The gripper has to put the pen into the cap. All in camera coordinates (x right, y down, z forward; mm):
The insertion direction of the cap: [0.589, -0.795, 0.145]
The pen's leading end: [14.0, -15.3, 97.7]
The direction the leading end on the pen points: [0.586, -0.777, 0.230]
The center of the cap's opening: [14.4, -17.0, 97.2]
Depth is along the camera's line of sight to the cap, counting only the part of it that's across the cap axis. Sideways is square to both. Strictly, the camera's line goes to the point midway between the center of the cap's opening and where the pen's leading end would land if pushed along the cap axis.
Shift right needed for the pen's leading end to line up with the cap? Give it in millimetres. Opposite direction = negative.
-0.7
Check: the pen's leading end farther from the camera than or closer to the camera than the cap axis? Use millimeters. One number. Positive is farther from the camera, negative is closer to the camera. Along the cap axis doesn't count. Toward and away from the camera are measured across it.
+0.7
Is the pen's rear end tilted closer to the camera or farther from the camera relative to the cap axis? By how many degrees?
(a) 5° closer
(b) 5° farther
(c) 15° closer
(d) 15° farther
a
